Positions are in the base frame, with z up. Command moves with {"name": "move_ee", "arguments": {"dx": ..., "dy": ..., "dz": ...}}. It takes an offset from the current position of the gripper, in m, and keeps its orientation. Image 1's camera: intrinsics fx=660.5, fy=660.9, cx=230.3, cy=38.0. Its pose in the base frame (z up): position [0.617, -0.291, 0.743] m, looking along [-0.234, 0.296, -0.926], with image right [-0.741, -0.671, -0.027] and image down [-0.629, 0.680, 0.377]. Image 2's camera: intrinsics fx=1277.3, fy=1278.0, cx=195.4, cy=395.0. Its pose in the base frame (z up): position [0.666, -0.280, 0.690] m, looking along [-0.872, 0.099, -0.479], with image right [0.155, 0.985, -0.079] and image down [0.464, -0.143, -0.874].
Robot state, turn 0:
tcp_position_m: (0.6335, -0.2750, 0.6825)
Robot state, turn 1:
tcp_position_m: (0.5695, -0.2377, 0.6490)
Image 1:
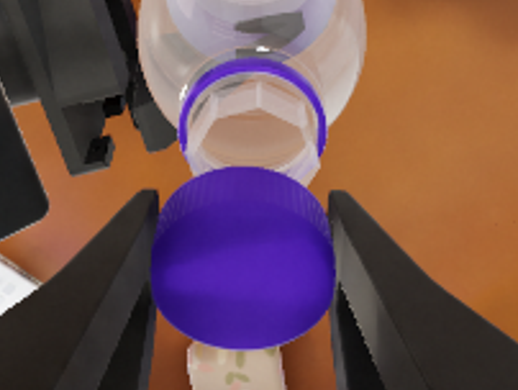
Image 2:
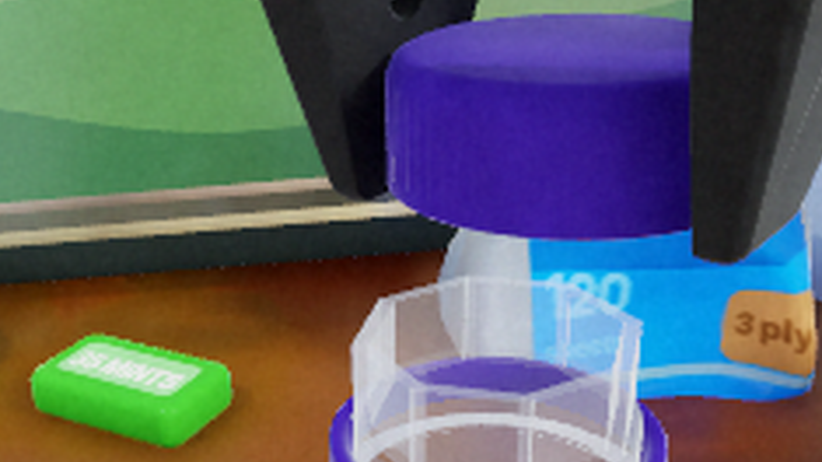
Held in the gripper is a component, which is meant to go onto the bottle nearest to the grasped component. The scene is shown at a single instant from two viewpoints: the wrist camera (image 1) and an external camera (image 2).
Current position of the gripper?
(0.5695, -0.2377, 0.6490)
